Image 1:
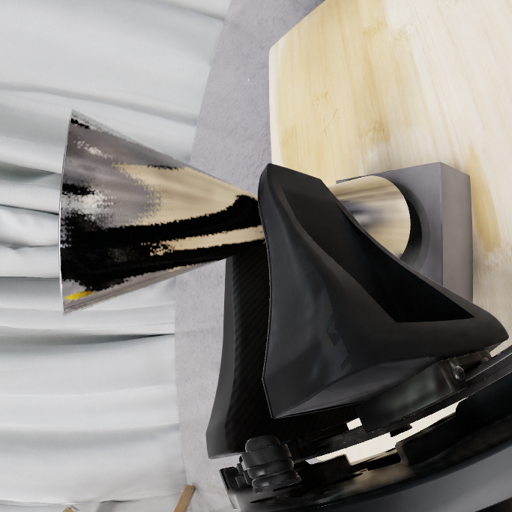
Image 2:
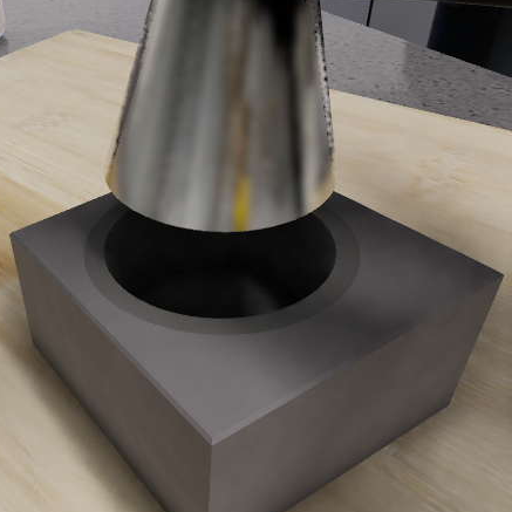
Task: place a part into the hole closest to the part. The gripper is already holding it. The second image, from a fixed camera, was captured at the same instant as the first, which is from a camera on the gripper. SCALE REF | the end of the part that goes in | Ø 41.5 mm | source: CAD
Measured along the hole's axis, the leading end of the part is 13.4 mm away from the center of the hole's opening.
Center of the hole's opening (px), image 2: (215,243)
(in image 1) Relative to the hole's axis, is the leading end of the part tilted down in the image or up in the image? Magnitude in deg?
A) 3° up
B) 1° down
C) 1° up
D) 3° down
A
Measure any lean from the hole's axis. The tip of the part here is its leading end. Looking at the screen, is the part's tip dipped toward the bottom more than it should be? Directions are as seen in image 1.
No
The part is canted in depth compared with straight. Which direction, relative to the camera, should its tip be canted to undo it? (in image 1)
Toward the camera
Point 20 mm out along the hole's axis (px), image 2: (219,147)
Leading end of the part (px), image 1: (368,224)
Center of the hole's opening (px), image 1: (381,236)
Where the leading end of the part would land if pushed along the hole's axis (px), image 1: (387,226)
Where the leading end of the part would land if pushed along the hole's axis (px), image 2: (214,227)
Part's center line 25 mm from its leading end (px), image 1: (326,223)
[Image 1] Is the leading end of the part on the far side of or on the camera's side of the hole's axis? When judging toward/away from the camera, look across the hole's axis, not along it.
Camera's side
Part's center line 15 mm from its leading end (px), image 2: (224,87)
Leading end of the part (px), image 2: (216,166)
